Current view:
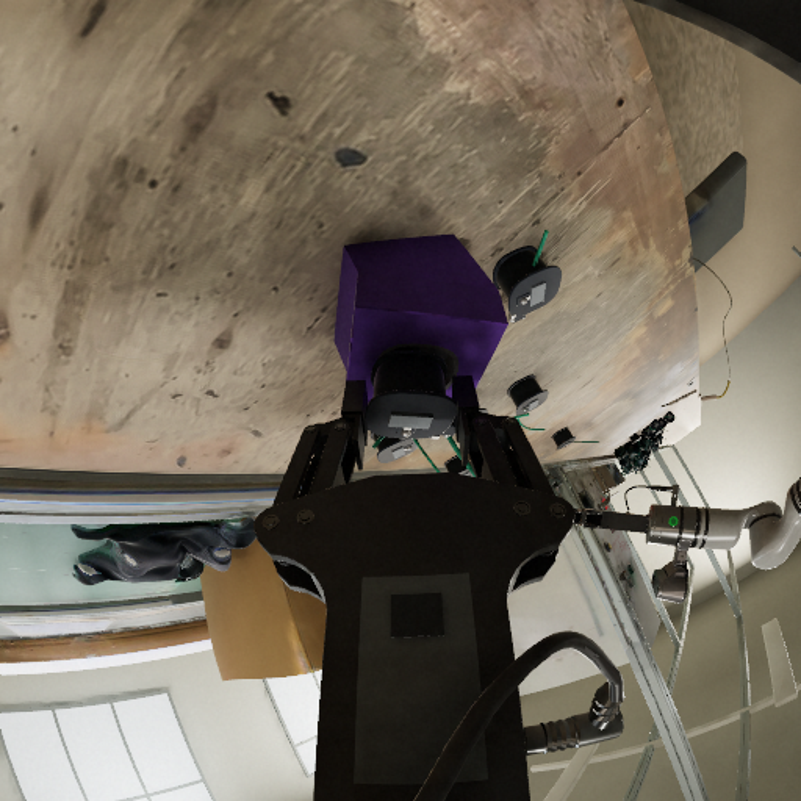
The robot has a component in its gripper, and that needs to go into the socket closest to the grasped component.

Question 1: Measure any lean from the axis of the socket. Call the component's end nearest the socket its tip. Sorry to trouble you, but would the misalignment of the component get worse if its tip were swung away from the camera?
No

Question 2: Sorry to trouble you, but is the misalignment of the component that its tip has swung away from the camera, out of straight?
No

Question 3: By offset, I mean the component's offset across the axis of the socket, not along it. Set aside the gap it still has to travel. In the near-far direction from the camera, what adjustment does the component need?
Move it farther from the camera.

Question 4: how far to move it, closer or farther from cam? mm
farther, 2 mm

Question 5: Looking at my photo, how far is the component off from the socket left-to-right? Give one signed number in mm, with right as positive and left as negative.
-3 mm

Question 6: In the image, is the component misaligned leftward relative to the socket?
Yes

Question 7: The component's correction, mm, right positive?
3 mm
